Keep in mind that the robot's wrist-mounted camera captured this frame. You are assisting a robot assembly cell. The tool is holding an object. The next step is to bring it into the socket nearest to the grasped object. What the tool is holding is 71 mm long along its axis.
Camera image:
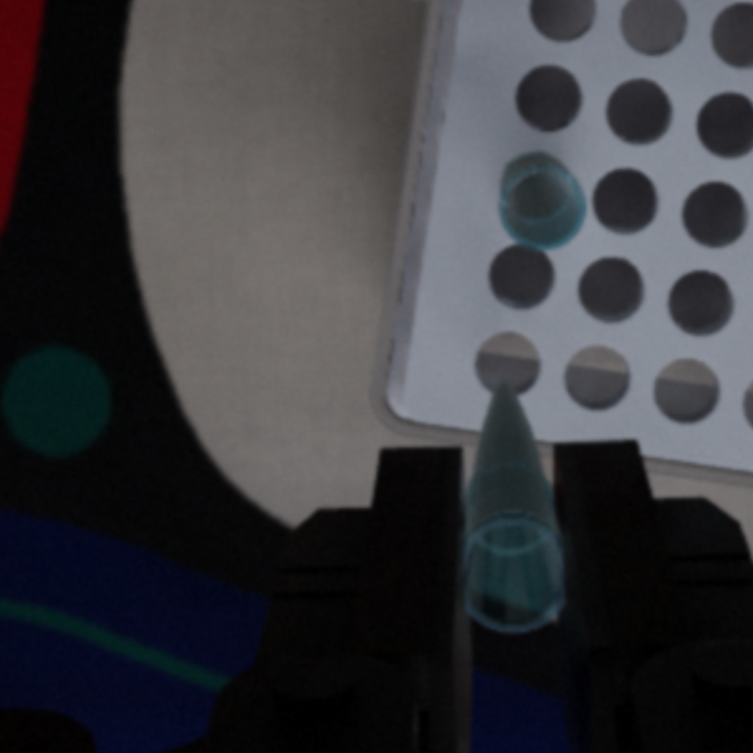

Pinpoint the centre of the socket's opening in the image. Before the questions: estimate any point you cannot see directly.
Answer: (508, 363)

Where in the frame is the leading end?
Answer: (503, 386)

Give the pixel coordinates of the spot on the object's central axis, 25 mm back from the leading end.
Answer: (506, 436)

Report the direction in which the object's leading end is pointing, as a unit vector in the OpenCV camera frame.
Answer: [0.02, -0.06, 1.00]

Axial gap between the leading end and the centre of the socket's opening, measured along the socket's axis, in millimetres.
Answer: Unclear from nearly end-on: about 0 to 14 mm. A look from the side would settle it.

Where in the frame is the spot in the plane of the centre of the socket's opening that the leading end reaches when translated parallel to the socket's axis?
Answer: (503, 378)

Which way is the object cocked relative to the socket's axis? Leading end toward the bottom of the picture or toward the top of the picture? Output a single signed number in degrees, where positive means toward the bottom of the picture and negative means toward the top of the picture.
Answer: 1

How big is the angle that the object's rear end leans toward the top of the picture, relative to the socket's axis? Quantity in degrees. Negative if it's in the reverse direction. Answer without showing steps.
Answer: 1

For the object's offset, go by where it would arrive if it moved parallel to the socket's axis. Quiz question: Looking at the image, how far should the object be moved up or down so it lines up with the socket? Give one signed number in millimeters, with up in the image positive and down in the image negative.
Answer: +1.8 mm

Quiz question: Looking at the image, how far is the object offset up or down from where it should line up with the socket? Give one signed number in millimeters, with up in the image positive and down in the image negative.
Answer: -1.8 mm

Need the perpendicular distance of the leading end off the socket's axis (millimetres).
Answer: 1.9
